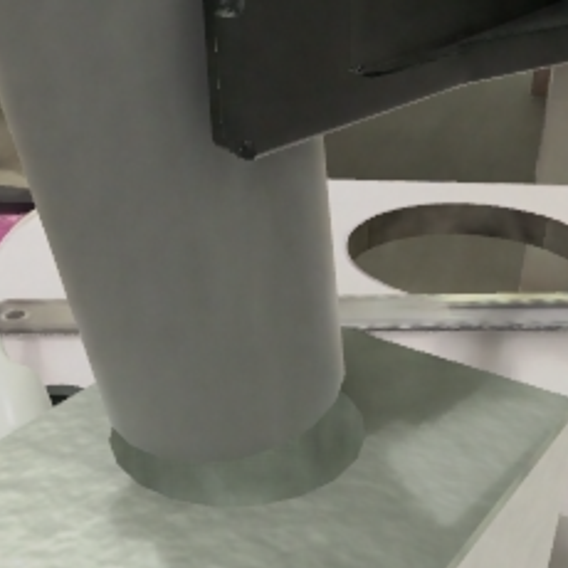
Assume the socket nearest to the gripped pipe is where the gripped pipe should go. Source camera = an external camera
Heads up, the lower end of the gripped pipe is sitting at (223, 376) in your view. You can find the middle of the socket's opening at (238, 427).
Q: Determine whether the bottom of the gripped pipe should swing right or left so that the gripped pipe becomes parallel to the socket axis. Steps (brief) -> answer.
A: Bottom at (223, 376)
30 mm back along its center line: (168, 115)
If it were straight, that would be at (209, 94)
The difference has a component of 41.1 px left
At about 11.21 px/mm, that's 41.1 / 11.21 = 3.7 mm
Its tail end leans asin(3.7 / 30) = 7° that way, so its bottom points right
Answer: left
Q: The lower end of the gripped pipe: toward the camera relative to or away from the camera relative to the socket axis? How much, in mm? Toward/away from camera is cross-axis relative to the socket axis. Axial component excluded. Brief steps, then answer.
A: Bottom at (223, 376), socket at (238, 427)
Gap along the axis ≈ 7.5 mm
Pushed straight in, it lands at (226, 432)
Its miss has a component of 4.0 px toward the camera
Scale that way ≈ 4.8 px/mm
Offset = 4.0 / 4.8 = 0.8 mm
Answer: 0.8 mm toward
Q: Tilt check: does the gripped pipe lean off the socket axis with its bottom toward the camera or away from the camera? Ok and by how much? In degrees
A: 9° away
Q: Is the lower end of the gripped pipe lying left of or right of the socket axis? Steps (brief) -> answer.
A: Bottom at (223, 376), socket at (238, 427)
Gap along the axis ≈ 7.5 mm
Pushed straight in, it lands at (226, 432)
Its miss has a component of 12.4 px left
Scale that way ≈ 8.66 px/mm
Offset = 12.4 / 8.66 = 1.4 mm
Answer: left
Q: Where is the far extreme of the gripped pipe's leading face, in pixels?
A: (218, 305)
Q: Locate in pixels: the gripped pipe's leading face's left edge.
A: (102, 392)
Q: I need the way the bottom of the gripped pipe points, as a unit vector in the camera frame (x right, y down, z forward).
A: [0.09, 0.71, 0.70]
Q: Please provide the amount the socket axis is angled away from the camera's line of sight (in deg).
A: 56
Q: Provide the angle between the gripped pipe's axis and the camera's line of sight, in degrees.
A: 51
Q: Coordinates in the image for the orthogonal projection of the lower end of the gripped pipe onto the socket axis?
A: (236, 371)
